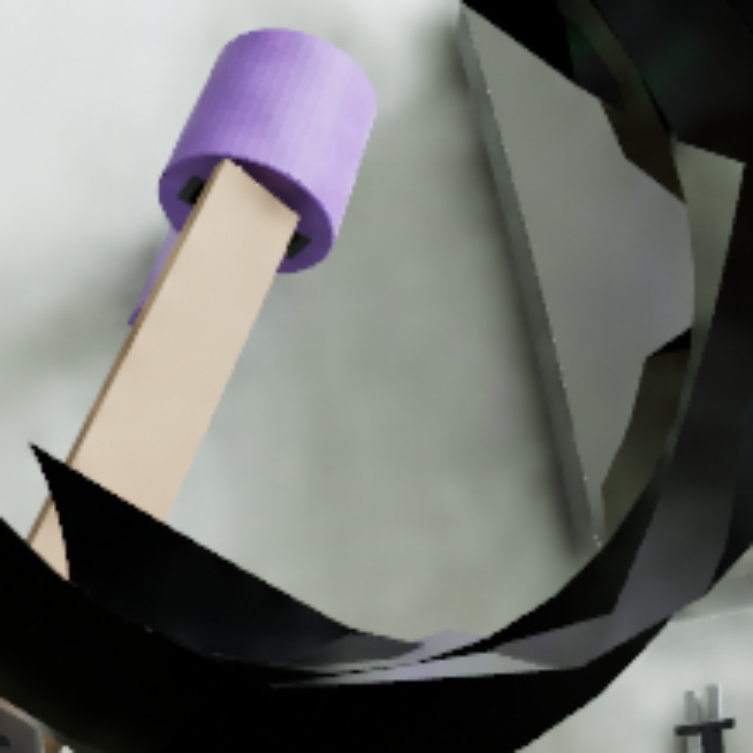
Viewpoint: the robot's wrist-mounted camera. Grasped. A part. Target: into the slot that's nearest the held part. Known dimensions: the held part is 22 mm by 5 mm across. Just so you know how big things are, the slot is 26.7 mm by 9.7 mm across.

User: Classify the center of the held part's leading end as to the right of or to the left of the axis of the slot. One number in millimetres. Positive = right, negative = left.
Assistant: 0.7
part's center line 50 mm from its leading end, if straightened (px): (183, 381)
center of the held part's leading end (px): (257, 191)
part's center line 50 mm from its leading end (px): (170, 375)
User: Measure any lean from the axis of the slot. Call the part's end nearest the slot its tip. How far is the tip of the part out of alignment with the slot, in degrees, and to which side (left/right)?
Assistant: 3 degrees, right
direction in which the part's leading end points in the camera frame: [0.36, -0.77, 0.53]
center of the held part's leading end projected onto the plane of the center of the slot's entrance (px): (260, 185)
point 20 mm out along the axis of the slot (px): (217, 285)
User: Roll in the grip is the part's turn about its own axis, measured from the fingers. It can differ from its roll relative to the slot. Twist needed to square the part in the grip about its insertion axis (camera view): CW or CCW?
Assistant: CCW
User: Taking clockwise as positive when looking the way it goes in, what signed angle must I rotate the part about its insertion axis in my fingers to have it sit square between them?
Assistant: -11°
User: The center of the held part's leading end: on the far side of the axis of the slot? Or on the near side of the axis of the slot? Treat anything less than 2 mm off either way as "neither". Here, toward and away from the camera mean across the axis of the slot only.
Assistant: near side
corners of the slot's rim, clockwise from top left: (202, 181), (301, 236), (283, 253), (187, 200)
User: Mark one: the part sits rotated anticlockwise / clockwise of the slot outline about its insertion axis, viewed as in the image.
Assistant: clockwise
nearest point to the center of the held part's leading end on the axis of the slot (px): (241, 224)
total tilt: 3 degrees
